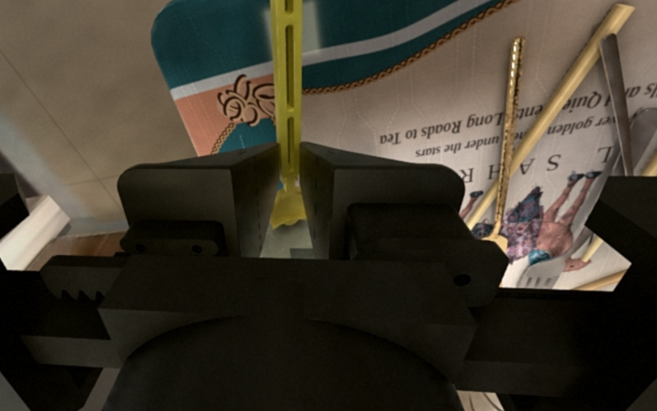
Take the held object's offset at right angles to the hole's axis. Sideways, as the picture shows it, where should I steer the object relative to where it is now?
Further right
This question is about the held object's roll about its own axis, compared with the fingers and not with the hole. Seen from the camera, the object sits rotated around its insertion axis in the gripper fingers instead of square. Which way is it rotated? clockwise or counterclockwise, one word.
counterclockwise
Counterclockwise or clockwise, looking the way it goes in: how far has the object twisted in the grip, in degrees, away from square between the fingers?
counterclockwise, 21 degrees
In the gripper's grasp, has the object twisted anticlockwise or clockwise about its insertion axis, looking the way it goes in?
Anticlockwise
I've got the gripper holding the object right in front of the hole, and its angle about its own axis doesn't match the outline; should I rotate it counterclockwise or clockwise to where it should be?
Rotate it 23° clockwise.
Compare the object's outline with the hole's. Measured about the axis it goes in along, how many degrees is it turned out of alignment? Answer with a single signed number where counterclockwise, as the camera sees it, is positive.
+23 degrees
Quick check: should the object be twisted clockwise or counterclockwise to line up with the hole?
clockwise
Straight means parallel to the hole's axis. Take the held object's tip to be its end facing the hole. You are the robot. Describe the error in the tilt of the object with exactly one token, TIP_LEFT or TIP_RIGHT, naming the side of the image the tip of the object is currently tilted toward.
TIP_LEFT
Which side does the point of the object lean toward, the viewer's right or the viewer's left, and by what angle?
The viewer's left, 4°
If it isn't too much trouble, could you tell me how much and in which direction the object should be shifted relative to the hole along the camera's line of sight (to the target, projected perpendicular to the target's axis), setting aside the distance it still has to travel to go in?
15 mm toward the camera
